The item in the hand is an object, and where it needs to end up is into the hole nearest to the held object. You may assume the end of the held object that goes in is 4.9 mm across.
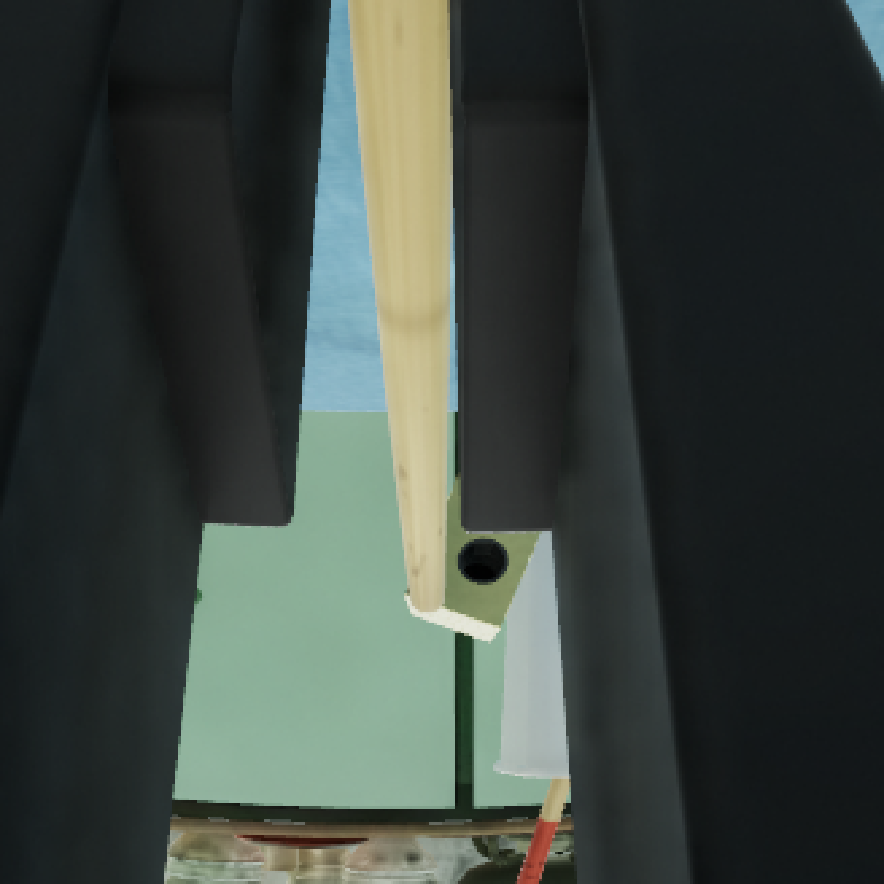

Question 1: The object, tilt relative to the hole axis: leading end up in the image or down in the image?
Down

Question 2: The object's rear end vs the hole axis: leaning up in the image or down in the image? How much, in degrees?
Up, 16°

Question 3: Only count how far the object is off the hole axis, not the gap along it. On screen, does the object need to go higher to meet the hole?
Yes
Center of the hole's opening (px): [483, 561]
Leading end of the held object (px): [427, 600]
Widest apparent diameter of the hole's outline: 43 px
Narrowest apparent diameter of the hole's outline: 39 px
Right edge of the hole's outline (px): [504, 560]
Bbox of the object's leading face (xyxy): [409, 585, 444, 615]

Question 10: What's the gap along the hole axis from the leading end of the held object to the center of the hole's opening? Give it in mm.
Unclear when looking along the axis: probably 13 to 36 mm. A look from the side would settle it.
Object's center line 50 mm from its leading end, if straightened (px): [421, 565]
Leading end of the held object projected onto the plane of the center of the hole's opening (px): [429, 614]
